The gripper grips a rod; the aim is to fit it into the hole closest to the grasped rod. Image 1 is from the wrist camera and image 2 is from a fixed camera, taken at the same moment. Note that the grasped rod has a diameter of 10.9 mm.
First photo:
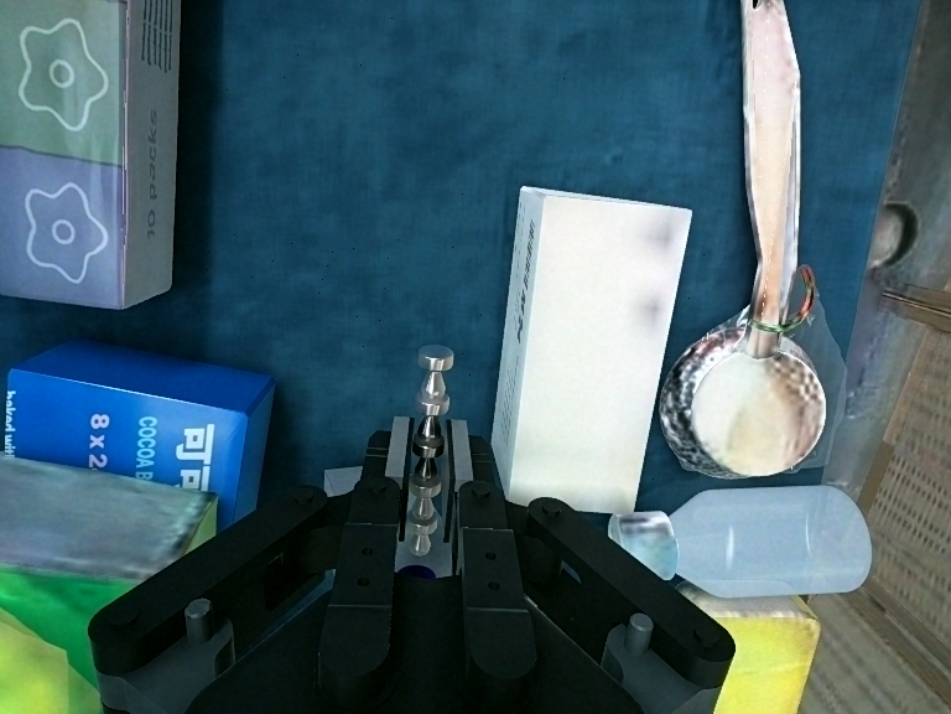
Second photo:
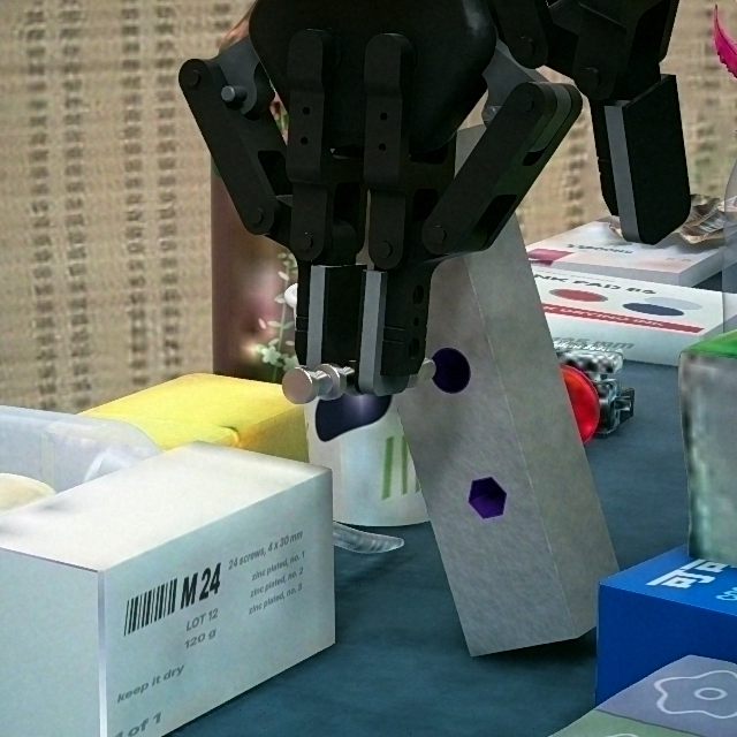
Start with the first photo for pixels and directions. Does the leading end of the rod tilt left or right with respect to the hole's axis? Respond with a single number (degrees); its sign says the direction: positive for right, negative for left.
-1

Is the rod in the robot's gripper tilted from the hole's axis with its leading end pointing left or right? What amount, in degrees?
left, 1°

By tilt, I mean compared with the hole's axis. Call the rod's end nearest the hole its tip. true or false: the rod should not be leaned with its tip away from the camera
true

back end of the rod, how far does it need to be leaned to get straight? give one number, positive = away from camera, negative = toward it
+8°

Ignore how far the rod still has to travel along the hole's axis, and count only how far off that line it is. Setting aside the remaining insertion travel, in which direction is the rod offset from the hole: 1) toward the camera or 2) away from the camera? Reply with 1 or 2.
1
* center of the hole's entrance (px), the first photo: [415, 576]
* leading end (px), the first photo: [419, 550]
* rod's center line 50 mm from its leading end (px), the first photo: [429, 430]
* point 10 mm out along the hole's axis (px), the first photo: [417, 553]
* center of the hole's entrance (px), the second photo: [450, 370]
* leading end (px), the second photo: [428, 367]
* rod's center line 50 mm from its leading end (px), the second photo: [346, 379]
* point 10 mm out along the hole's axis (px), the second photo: [435, 377]
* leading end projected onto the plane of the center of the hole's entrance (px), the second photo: [448, 359]
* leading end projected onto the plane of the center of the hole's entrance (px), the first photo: [417, 583]

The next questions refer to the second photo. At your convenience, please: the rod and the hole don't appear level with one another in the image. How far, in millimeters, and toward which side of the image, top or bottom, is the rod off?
Toward the top, 3.6 mm

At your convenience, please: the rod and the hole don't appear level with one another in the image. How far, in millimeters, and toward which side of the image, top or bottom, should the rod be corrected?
Toward the bottom, 3.6 mm
